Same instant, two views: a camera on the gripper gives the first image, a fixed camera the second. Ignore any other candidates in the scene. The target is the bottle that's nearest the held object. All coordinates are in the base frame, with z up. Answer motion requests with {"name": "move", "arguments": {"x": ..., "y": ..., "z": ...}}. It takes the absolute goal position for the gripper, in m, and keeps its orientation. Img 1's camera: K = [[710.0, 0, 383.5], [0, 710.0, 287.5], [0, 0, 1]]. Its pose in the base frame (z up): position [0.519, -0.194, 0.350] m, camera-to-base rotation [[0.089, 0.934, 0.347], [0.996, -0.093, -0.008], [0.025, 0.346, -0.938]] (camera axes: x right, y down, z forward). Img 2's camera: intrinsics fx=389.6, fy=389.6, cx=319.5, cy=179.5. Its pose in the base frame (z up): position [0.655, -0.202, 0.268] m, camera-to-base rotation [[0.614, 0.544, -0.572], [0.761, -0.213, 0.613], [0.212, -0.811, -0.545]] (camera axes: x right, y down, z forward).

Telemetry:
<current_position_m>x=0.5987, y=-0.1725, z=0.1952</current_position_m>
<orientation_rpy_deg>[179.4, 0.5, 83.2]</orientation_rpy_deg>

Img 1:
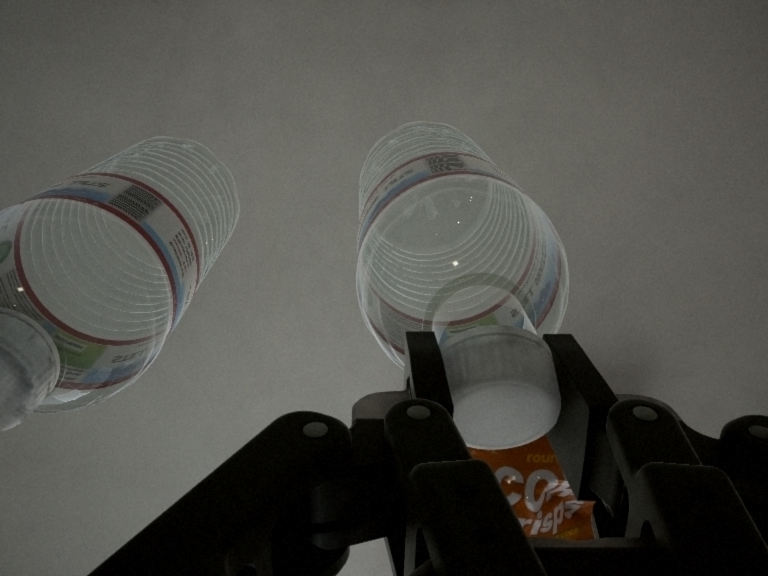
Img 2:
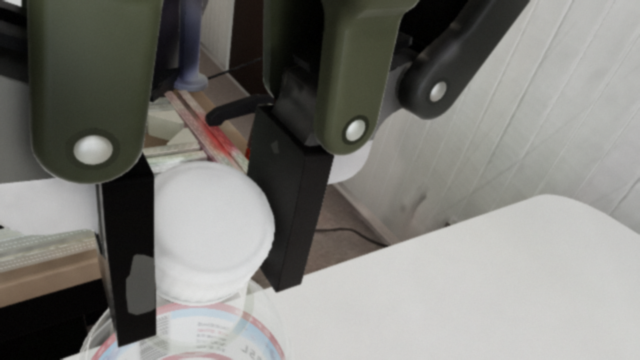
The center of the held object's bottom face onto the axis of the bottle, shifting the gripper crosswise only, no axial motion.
{"name": "move", "arguments": {"x": 0.5984, "y": -0.1720, "z": 0.1952}}
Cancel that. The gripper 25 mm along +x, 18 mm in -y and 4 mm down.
{"name": "move", "arguments": {"x": 0.6237, "y": -0.1905, "z": 0.1912}}
